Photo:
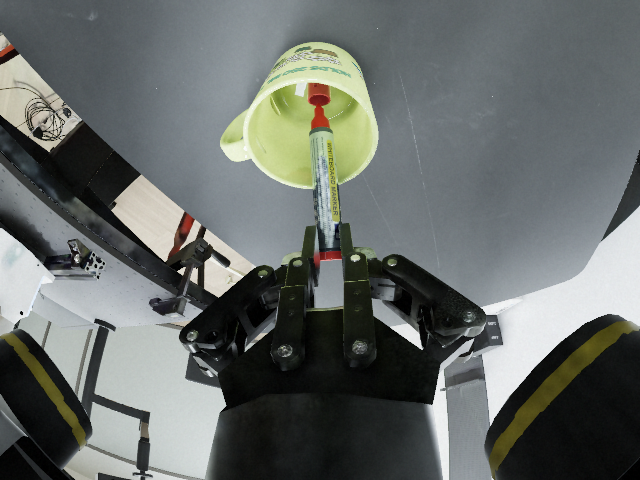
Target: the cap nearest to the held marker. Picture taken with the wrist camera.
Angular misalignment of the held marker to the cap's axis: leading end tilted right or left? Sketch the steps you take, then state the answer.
Leading end at (318, 103)
50 mm back along its center line: (323, 161)
If it were straight, that would be at (319, 161)
The difference has a component of 3.9 px right
At about 1.42 px/mm, that's 3.9 / 1.42 = 2.7 mm
Its back end leans asin(2.7 / 50) = 3° that way, so its leading end points left
Final answer: Left
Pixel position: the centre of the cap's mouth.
(319, 100)
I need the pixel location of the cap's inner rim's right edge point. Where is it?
(329, 100)
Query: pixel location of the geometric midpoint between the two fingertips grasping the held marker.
(329, 237)
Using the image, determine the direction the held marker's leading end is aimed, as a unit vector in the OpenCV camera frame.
[-0.07, -0.99, 0.10]
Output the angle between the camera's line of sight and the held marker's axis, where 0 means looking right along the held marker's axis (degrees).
56
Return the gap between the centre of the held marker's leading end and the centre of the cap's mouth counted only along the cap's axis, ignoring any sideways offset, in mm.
1.6
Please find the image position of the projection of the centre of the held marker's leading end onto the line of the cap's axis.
(319, 101)
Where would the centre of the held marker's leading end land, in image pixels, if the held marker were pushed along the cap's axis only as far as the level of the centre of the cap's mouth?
(318, 101)
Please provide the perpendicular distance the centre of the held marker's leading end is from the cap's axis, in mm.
1.7
